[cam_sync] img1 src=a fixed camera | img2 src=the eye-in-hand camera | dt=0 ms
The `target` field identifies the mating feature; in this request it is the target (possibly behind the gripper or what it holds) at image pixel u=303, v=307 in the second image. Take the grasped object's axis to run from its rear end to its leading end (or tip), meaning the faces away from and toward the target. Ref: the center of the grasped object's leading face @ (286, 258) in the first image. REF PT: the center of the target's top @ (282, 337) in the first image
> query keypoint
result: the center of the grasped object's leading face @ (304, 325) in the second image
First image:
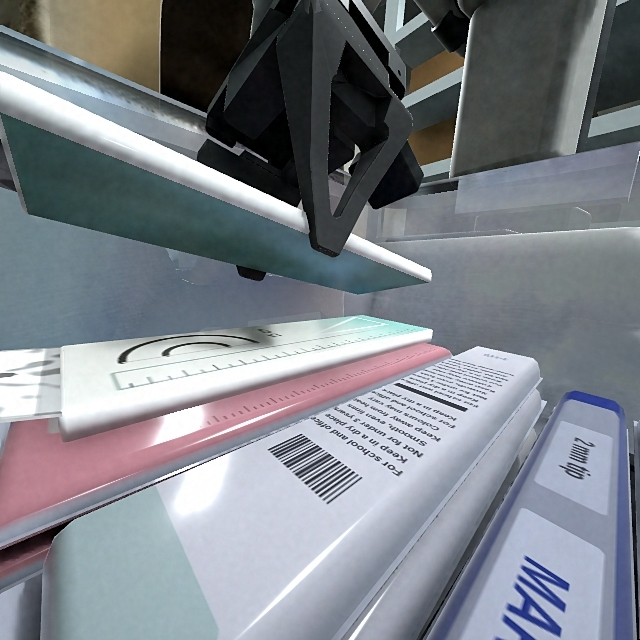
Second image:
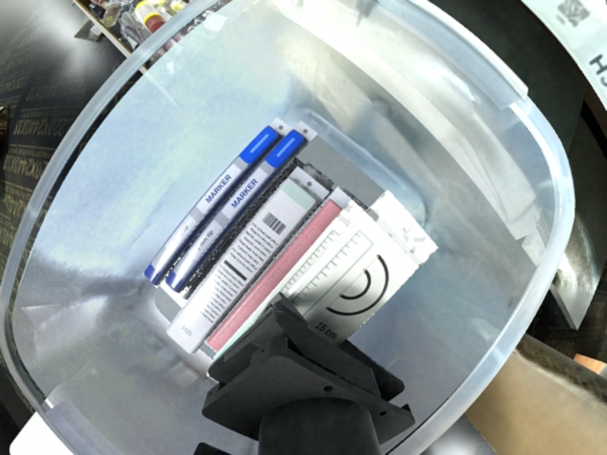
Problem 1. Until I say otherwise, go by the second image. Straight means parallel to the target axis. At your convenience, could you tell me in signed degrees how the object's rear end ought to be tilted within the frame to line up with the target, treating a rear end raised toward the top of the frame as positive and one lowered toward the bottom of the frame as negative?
+16°
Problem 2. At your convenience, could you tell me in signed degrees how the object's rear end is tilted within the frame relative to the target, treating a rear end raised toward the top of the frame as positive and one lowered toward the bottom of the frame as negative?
-16°
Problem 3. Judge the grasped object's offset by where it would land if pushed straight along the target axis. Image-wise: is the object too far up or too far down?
Too far down
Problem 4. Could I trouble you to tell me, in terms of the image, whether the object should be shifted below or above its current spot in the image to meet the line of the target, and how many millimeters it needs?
Above, 5.1 mm
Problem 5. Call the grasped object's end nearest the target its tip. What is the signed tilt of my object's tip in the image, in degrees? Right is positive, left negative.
-4°
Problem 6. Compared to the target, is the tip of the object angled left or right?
Left.
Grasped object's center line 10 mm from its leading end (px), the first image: (287, 239)
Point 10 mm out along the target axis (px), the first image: (283, 318)
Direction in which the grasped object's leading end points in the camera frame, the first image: [-0.03, 0.99, -0.11]
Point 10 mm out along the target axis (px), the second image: (303, 310)
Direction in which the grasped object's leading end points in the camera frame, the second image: [-0.08, -0.23, 0.97]
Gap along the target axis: 40.8 mm
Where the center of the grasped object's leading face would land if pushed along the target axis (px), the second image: (304, 312)
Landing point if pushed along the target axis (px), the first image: (283, 335)
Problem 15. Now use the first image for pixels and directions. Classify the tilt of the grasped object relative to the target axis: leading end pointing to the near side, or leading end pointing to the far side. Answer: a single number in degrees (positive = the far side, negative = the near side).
-17
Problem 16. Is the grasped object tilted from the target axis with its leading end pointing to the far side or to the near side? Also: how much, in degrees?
17° to the near side
